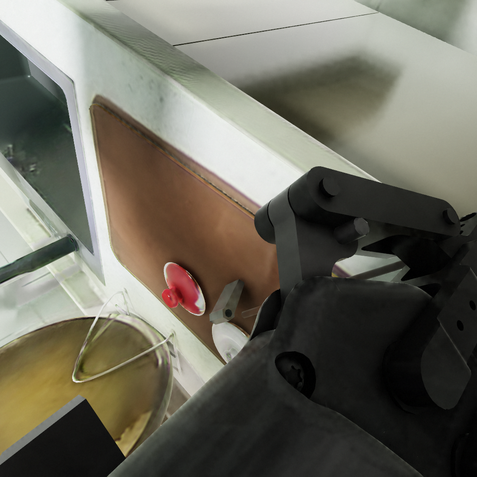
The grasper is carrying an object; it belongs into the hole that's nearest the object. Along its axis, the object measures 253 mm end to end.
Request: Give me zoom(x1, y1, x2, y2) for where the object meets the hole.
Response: zoom(200, 270, 300, 370)
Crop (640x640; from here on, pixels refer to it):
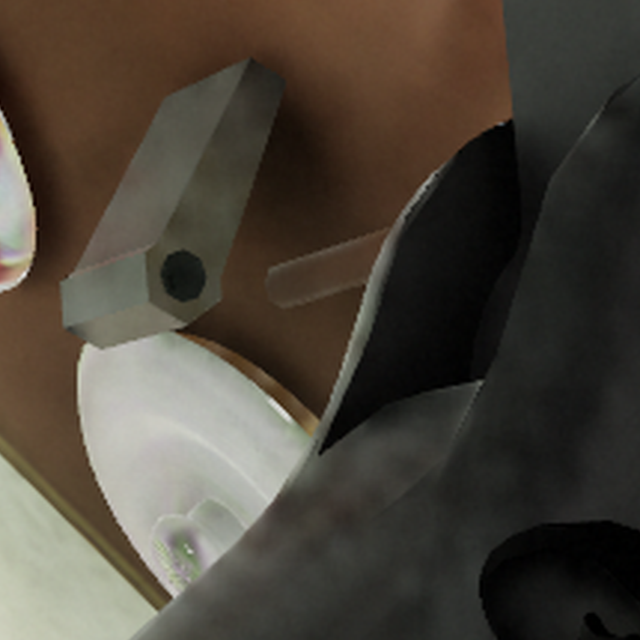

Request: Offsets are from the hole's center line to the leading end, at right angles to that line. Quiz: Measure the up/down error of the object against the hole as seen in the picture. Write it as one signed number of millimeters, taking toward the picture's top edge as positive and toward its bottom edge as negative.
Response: -5.6 mm

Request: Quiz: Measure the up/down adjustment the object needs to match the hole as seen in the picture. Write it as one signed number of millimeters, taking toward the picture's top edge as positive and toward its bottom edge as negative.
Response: +5.6 mm

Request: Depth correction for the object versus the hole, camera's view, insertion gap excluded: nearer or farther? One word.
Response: nearer

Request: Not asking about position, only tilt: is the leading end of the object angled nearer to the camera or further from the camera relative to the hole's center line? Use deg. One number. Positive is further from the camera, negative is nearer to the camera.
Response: 0

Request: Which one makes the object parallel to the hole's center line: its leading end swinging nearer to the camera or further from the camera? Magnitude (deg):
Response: 0 degrees

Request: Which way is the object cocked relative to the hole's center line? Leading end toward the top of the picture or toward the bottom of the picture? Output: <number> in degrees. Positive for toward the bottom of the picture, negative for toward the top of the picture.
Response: +1

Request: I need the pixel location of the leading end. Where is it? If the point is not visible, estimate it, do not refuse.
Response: (277, 288)

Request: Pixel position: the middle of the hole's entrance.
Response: (183, 275)

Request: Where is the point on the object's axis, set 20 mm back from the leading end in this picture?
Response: (348, 265)

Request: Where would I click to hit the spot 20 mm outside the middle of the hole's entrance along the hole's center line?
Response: (248, 255)

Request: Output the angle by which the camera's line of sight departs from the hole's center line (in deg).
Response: 29 degrees

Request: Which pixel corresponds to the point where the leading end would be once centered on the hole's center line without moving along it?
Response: (237, 258)

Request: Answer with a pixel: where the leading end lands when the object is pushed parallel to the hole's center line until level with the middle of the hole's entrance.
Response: (221, 304)

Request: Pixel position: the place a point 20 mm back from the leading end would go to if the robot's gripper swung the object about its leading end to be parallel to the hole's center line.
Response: (349, 267)

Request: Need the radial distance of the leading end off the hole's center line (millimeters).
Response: 7.5 mm
